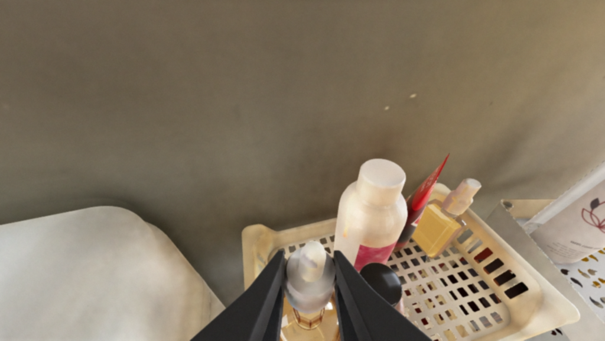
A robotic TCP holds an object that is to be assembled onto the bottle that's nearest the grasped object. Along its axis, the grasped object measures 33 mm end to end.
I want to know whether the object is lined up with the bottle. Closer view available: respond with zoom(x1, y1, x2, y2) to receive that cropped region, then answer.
zoom(220, 201, 360, 341)
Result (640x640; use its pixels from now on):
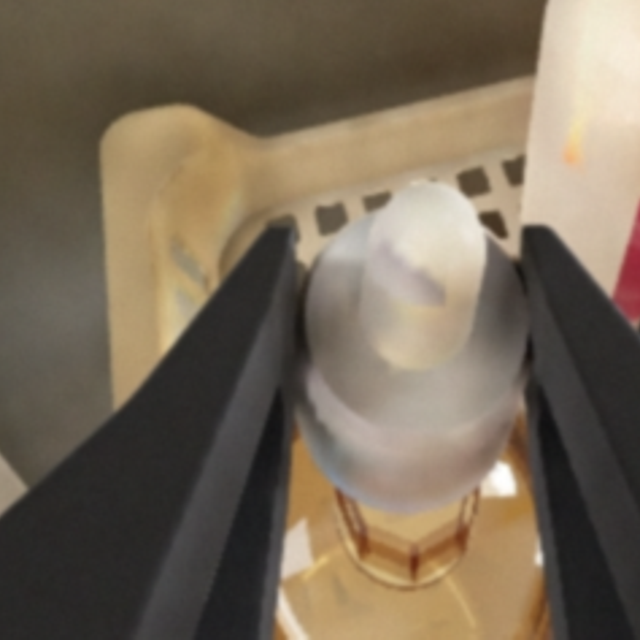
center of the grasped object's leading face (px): (405, 382)
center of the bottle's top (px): (407, 465)
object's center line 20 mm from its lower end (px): (405, 301)
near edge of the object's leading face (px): (406, 514)
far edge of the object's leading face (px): (404, 271)
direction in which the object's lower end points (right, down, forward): [0.02, 0.74, 0.67]
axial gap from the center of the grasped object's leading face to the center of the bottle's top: 32 mm
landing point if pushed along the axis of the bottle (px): (406, 480)

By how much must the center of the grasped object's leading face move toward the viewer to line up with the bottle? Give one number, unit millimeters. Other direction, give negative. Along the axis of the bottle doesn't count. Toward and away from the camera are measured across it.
-2

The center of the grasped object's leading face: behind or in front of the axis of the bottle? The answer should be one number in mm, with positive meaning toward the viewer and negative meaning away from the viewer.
+2
